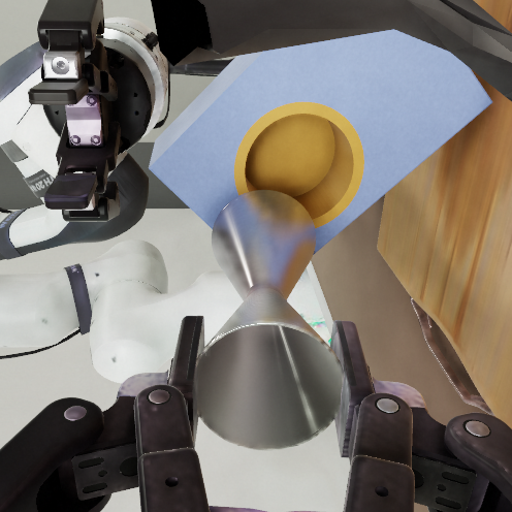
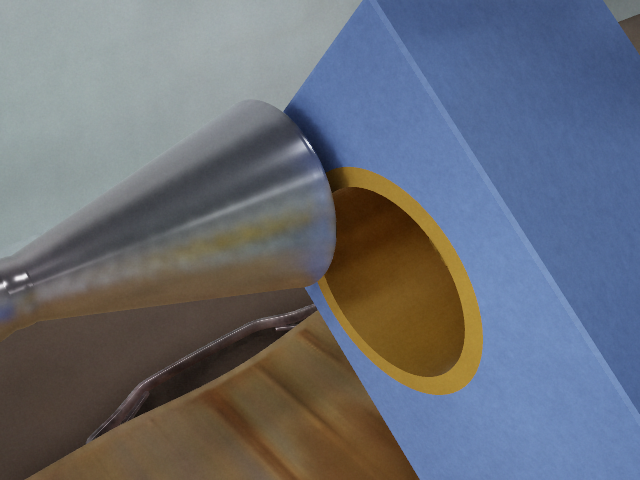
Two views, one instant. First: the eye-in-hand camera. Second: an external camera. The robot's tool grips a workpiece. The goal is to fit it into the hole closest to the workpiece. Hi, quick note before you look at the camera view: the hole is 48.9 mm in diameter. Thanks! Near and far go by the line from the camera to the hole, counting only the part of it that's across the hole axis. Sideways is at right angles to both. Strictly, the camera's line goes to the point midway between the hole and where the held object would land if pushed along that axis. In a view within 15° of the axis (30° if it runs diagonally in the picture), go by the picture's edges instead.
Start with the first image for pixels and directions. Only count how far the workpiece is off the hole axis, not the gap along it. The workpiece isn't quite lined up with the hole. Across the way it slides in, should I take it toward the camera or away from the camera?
toward
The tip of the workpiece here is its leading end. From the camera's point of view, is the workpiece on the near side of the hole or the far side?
The far side.
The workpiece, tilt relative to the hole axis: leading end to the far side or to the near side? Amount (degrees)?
far side, 4 degrees
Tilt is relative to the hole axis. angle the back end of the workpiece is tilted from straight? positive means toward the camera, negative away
+4°
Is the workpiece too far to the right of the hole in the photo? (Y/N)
N
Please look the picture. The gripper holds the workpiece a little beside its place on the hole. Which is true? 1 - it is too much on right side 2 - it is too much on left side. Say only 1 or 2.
2
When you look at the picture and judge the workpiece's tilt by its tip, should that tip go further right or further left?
The tip should go further left.
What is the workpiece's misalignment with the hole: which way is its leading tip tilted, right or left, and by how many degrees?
Right, 5 degrees
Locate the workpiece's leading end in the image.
(263, 240)
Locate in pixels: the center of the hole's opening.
(299, 170)
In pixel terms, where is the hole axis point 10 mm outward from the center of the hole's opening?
(303, 176)
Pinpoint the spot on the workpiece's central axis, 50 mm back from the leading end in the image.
(264, 286)
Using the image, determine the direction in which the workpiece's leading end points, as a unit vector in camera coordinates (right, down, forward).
[0.04, -0.44, 0.90]
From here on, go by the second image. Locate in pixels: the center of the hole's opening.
(383, 284)
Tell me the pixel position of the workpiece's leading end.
(271, 195)
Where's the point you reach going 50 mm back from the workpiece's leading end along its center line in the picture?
(79, 268)
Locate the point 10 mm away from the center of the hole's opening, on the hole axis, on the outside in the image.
(351, 304)
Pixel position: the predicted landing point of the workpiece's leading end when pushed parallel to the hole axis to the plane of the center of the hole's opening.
(295, 184)
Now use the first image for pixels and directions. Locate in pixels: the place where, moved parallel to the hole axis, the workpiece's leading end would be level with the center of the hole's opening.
(261, 234)
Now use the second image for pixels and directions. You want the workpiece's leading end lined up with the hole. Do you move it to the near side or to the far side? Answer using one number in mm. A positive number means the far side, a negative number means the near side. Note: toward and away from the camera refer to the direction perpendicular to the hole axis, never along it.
-13.8
